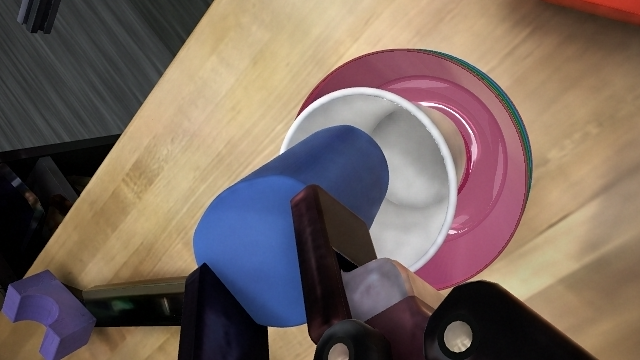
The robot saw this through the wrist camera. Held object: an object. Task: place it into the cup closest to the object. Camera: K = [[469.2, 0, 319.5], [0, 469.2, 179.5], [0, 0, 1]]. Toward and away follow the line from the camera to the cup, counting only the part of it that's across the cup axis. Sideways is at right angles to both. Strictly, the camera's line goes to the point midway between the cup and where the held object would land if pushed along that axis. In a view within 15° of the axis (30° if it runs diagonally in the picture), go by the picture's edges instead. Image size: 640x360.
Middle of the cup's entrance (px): x=356, y=190
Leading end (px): x=338, y=174
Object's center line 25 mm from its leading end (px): x=323, y=192
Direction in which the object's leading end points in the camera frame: [0.24, -0.26, 0.94]
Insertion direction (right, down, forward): [0.44, -0.19, 0.88]
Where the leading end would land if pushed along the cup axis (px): x=345, y=171
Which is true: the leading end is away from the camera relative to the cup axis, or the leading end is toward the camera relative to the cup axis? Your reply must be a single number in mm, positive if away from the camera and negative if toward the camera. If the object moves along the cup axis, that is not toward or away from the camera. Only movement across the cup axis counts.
0.6
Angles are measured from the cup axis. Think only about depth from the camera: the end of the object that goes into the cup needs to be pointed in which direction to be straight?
Toward the camera
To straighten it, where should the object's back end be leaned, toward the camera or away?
It should be leaned away from the camera.
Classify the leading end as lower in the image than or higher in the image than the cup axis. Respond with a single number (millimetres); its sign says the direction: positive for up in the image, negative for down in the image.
8.9
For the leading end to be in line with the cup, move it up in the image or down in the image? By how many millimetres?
8.9 mm down
